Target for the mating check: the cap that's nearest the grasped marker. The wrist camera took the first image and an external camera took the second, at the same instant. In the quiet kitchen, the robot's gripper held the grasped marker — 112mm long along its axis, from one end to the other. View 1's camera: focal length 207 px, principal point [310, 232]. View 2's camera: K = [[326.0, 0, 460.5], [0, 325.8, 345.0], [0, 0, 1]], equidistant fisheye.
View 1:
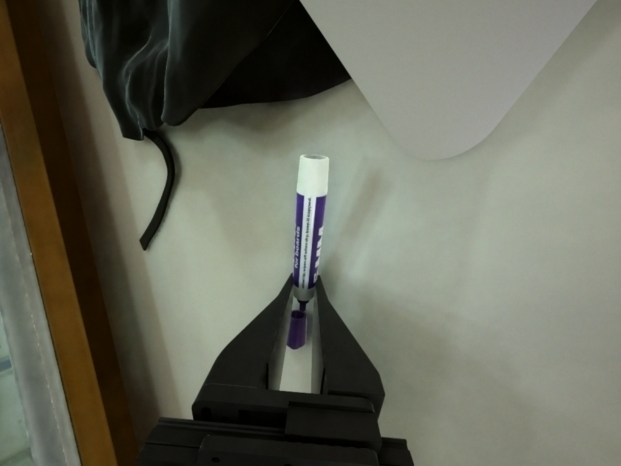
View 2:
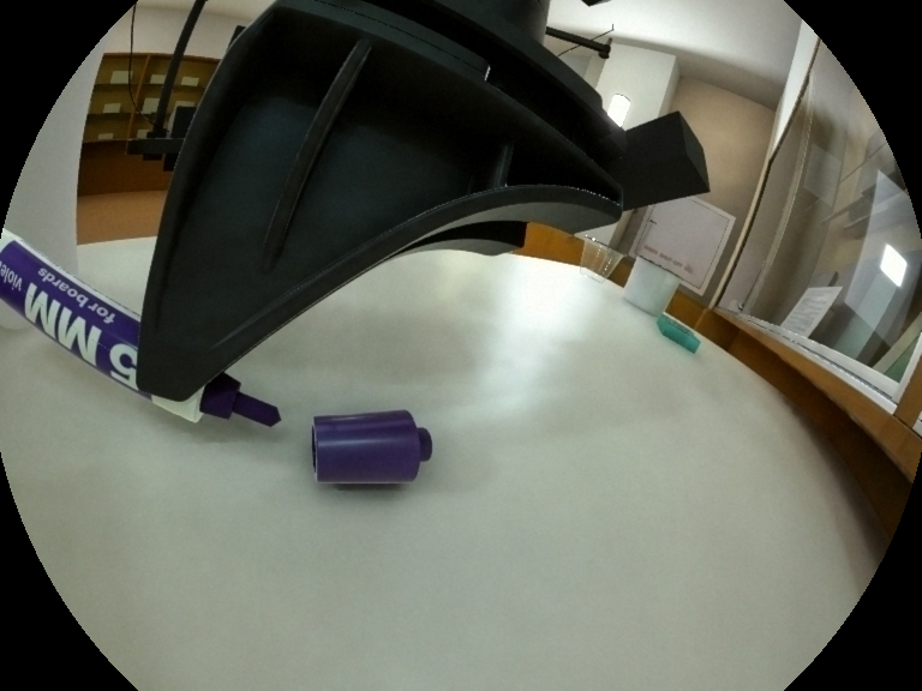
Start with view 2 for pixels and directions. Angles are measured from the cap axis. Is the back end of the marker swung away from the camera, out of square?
No

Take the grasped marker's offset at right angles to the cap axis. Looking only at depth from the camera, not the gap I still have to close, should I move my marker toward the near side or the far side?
Toward the near side.

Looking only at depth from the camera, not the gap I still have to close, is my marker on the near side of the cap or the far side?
It's on the far side.

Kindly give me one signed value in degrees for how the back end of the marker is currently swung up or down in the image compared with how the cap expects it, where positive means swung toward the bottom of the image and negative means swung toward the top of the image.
-18°

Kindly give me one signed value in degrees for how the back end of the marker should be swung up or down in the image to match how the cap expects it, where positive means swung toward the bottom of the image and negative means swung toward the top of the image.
+18°
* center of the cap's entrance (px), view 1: [297, 314]
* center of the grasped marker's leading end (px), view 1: [302, 310]
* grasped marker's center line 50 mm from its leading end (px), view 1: [306, 257]
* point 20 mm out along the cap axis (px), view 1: [299, 291]
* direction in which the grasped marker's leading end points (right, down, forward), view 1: [-0.07, 0.87, 0.49]
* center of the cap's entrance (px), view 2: [313, 449]
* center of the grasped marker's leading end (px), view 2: [281, 420]
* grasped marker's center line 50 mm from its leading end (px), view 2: [105, 335]
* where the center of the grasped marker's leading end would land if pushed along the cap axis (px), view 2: [312, 420]
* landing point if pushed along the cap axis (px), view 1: [301, 319]

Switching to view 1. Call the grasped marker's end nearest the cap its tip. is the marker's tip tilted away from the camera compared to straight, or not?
yes

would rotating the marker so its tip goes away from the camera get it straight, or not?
no
